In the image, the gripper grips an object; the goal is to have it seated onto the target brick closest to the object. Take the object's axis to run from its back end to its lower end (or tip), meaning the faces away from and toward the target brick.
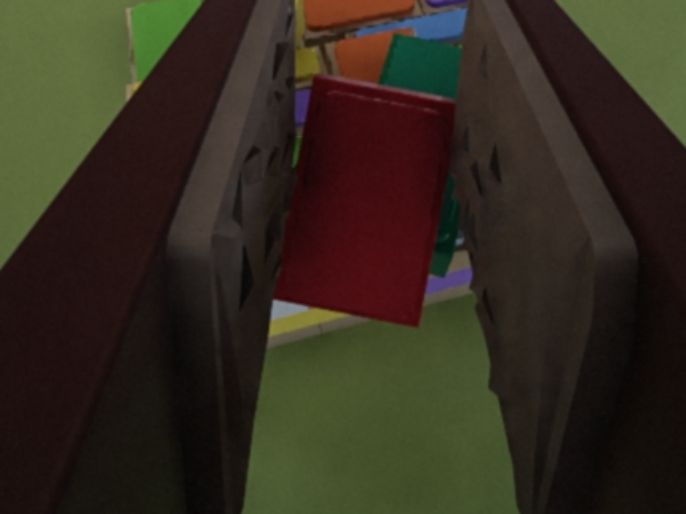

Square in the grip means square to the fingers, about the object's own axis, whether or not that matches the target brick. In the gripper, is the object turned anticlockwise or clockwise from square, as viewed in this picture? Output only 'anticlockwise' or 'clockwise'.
clockwise

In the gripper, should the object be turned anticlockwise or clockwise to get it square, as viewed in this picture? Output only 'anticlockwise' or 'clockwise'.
anticlockwise

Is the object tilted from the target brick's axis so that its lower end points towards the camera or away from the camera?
Away

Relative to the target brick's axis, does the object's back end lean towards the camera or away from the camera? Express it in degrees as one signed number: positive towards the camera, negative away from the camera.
34

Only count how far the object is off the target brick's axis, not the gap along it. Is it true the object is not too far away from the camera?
Yes

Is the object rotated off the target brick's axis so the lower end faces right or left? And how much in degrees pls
Left, 4°

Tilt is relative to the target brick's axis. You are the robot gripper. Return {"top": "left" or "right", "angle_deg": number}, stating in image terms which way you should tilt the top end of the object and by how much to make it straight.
{"top": "left", "angle_deg": 4}

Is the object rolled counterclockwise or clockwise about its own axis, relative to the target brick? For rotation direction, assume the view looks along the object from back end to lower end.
Counterclockwise

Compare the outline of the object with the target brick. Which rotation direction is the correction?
Clockwise
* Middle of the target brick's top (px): (421, 126)
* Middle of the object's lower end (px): (365, 184)
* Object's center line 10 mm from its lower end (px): (366, 203)
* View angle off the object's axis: 11°
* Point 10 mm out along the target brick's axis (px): (428, 89)
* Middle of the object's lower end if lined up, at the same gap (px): (427, 95)
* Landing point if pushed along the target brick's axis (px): (363, 210)
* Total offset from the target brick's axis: 14.6 mm
